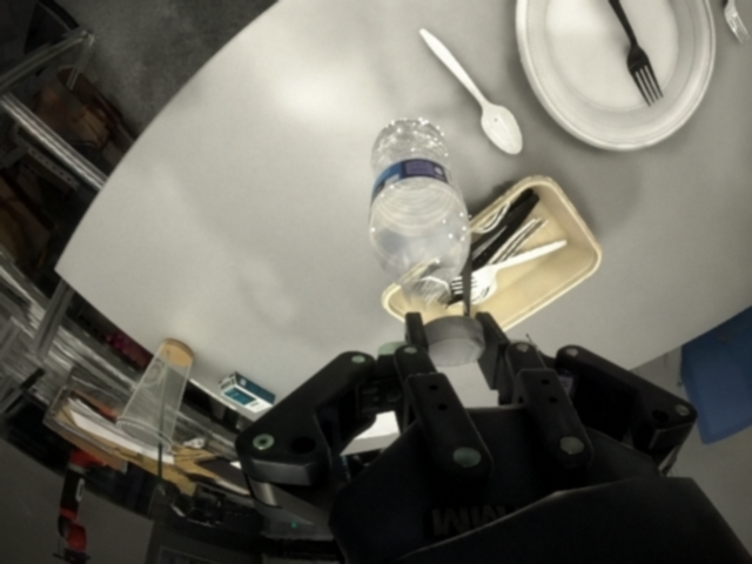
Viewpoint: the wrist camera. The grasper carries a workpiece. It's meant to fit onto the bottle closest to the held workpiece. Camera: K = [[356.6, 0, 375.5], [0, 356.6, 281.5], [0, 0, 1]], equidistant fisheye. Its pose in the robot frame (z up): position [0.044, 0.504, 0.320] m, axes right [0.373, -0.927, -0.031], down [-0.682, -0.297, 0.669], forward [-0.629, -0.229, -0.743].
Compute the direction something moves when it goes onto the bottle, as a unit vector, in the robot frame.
[0.00, 0.00, -1.00]
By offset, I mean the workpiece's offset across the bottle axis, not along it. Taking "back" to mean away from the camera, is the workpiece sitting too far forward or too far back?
too far back
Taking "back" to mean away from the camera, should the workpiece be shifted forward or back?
forward
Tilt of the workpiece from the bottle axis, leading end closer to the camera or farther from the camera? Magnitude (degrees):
11° closer
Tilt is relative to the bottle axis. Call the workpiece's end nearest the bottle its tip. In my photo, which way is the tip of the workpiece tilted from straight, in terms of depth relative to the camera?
Toward the camera
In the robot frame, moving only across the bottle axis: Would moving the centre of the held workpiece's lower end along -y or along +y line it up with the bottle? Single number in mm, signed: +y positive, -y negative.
10
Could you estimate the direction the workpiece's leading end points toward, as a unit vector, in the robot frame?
[0.17, 0.09, -0.98]
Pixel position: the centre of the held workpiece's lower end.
(450, 331)
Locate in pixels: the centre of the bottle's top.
(427, 295)
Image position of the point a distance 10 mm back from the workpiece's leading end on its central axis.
(452, 350)
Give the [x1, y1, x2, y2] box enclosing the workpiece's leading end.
[418, 314, 481, 345]
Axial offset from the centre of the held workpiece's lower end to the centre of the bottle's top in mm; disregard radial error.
21 mm
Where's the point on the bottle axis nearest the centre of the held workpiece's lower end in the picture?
(430, 326)
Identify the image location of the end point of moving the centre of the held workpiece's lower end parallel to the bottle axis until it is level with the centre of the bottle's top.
(445, 299)
